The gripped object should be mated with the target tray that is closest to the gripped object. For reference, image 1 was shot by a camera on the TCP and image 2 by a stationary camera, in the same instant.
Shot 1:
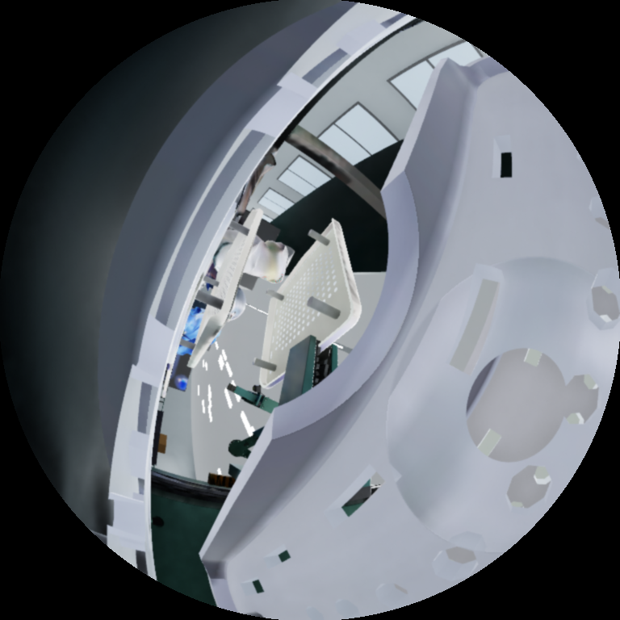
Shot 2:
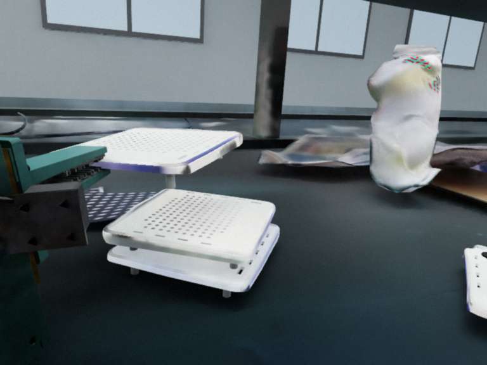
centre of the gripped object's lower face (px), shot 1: (281, 294)
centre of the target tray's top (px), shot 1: (223, 291)
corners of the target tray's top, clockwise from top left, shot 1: (267, 206), (232, 316), (193, 370), (220, 281)
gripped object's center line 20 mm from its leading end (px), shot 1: (302, 304)
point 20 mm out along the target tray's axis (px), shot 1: (243, 299)
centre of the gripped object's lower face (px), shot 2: (155, 167)
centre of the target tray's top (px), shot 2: (198, 213)
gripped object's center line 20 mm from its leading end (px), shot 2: (152, 143)
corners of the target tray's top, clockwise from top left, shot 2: (94, 229), (164, 186), (277, 202), (251, 255)
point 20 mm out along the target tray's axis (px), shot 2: (198, 191)
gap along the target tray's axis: 39 mm
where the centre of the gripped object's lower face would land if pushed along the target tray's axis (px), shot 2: (155, 211)
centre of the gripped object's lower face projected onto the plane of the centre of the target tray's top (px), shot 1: (236, 273)
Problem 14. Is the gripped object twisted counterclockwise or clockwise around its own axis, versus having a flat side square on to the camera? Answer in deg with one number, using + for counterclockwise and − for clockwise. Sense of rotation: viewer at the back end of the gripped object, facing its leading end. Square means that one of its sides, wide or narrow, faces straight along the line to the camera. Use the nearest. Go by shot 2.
-35
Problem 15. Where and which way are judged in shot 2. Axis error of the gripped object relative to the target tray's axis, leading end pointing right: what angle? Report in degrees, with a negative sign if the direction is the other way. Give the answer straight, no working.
5
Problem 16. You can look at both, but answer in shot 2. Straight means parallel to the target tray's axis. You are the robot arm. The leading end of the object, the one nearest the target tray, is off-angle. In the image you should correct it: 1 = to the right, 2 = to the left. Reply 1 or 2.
2
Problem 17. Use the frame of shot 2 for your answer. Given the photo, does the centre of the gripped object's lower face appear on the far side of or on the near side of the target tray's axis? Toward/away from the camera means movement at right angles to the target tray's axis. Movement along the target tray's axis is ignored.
far side
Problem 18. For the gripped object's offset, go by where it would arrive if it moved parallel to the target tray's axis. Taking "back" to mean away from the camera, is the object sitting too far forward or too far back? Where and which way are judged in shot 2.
too far back
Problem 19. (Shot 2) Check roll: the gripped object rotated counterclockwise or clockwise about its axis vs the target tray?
clockwise
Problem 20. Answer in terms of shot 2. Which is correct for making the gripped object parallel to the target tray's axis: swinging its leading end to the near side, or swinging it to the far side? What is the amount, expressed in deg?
near side, 1 degree
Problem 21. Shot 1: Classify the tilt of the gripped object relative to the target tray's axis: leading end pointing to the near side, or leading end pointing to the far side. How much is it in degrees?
far side, 5 degrees
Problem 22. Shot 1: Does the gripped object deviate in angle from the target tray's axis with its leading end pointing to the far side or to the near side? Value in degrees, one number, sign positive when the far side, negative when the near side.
5
